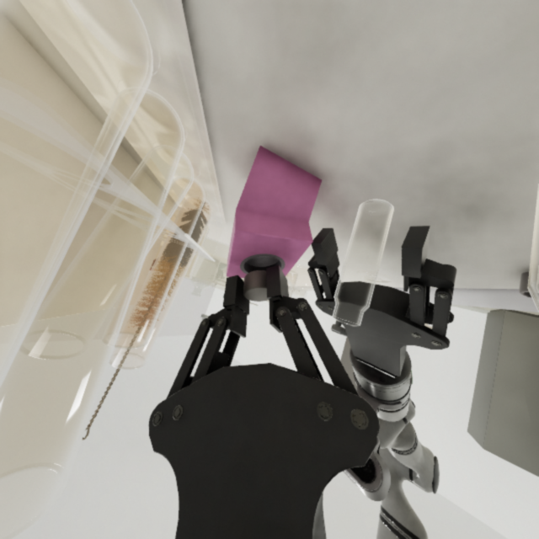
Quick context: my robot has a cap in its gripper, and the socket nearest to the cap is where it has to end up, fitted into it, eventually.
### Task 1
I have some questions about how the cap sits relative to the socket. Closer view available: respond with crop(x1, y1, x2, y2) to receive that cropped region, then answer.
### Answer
crop(210, 220, 310, 320)
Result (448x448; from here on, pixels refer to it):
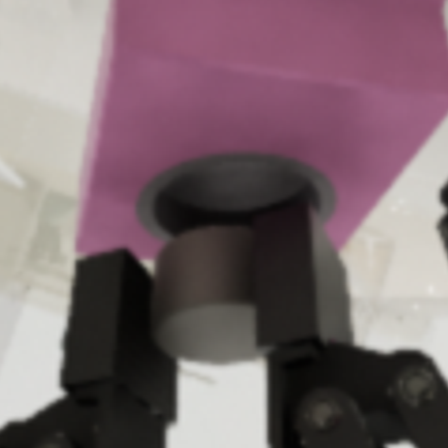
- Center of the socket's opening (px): (237, 209)
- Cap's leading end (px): (223, 261)
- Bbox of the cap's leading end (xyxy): [154, 223, 292, 295]
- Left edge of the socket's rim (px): (151, 212)
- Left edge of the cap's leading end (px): (153, 263)
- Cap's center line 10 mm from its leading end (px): (224, 322)
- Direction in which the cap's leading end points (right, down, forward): [-0.04, -0.83, 0.56]
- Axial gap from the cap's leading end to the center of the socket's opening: 8.8 mm
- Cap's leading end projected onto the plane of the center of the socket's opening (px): (221, 210)
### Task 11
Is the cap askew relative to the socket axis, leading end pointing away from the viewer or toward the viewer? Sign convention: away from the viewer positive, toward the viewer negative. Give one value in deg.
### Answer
5
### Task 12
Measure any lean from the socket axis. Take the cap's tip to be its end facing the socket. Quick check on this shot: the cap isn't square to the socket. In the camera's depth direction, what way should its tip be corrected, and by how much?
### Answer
Toward the camera, 5°
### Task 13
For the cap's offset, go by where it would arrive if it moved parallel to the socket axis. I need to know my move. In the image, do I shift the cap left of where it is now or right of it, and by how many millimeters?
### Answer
Right of it, 2.4 mm
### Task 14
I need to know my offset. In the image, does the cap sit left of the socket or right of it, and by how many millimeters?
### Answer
Left of it, 2.4 mm
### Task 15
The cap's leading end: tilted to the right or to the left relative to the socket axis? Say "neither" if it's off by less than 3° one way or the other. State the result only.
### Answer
neither
